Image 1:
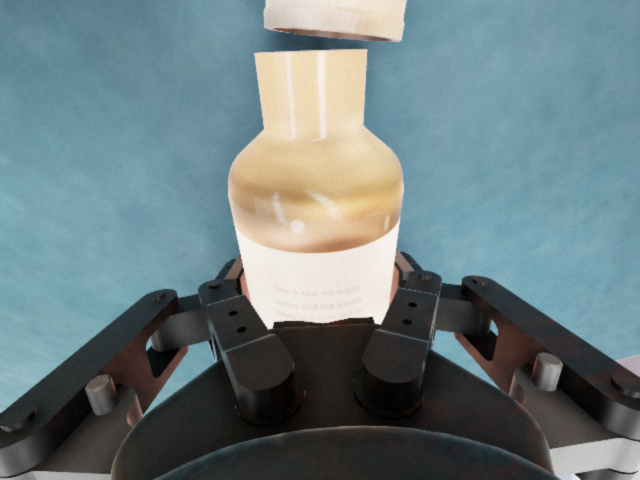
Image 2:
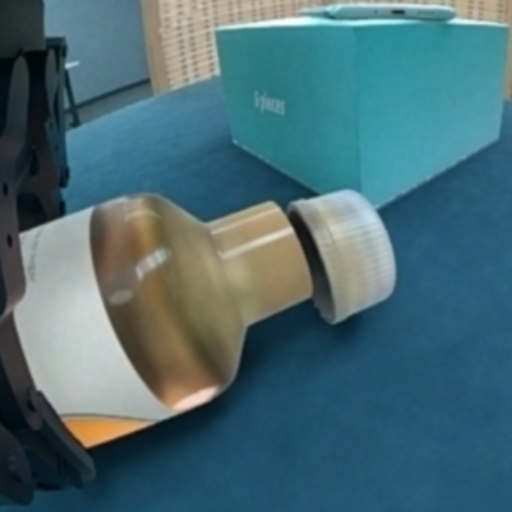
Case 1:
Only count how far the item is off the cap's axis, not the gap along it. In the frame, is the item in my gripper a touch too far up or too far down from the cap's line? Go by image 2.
up

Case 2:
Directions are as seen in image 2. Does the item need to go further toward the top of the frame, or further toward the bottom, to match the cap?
Further toward the bottom

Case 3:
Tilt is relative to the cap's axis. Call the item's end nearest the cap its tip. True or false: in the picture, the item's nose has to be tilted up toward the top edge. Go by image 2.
False

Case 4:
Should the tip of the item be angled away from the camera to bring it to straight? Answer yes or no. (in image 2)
no

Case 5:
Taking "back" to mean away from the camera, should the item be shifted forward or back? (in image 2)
forward

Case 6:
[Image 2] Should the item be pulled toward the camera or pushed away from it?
pulled
